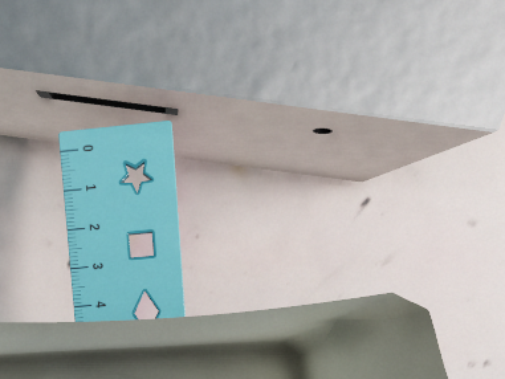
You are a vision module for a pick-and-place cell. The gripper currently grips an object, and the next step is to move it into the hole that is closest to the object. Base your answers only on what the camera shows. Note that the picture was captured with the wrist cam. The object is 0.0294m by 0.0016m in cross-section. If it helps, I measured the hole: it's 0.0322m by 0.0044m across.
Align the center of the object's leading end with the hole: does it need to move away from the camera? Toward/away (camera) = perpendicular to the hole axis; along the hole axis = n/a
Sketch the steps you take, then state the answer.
Leading end at (114, 127), hole at (107, 103)
Gap along the axis ≈ 8.4 mm
Pushed straight in, it lands at (118, 90)
Its miss has a component of 14.6 px towards the camera
Scale that way ≈ 1.36 px/mm
Offset = 14.6 / 1.36 = 10.7 mm
Answer: yes

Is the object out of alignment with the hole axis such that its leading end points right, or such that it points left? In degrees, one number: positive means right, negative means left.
-10

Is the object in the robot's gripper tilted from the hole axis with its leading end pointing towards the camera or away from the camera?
away
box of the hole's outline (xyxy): [48, 92, 165, 113]
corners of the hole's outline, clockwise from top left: (48, 92), (165, 107), (165, 113), (52, 98)
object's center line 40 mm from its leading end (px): (127, 283)
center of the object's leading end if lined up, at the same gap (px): (104, 136)
